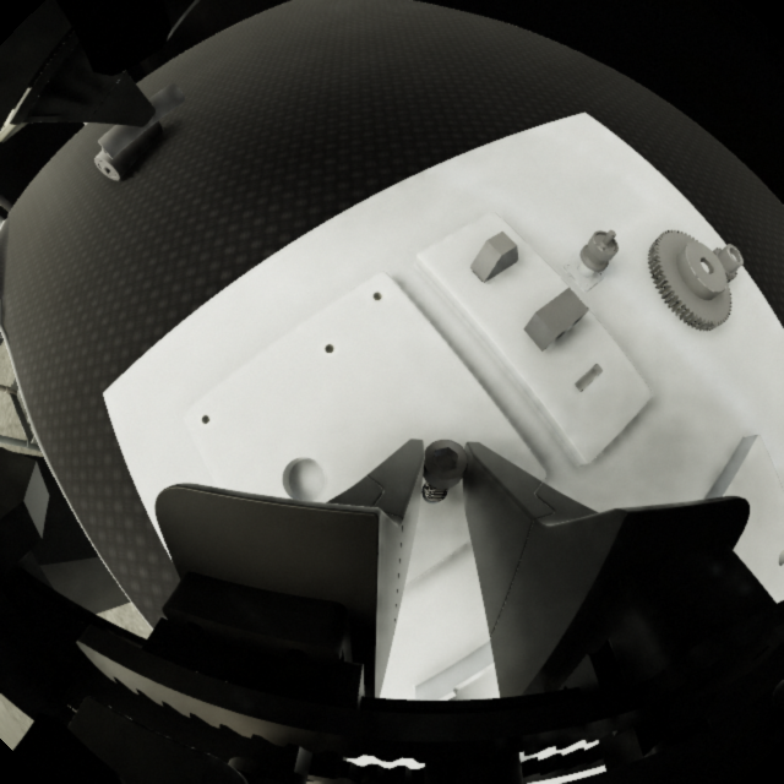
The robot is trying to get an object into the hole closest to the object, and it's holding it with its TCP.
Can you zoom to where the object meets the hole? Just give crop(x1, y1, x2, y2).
crop(380, 420, 510, 550)
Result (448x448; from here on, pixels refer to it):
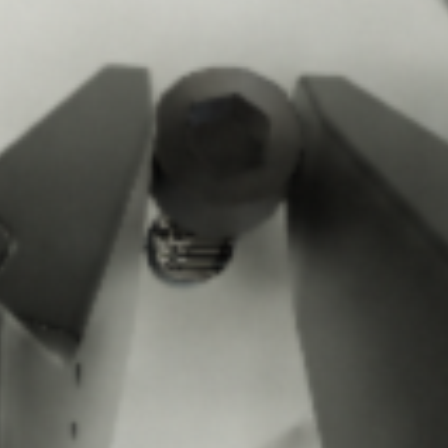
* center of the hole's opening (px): (187, 246)

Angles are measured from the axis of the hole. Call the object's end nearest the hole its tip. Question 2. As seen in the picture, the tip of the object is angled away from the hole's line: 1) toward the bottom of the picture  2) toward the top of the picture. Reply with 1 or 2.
1

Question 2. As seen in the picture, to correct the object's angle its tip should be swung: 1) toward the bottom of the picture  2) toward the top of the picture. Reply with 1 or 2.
2

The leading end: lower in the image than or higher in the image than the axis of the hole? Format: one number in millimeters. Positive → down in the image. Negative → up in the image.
0

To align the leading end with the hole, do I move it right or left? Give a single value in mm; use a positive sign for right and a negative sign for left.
0

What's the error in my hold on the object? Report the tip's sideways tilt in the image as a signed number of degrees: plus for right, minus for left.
-2.0°

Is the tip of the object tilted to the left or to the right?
The tip is tilted to the left.
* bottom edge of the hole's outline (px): (187, 288)
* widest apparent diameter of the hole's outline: 84 px
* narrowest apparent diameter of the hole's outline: 81 px
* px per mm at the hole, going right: 9.4
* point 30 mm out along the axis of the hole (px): (213, 259)
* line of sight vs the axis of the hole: 4.6°
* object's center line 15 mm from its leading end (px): (210, 190)

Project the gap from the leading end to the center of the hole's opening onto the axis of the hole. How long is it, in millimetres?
Unclear when looking along the axis: roughly 4 to 18 mm. A side view would settle it.
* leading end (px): (193, 243)
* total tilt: 20.8°
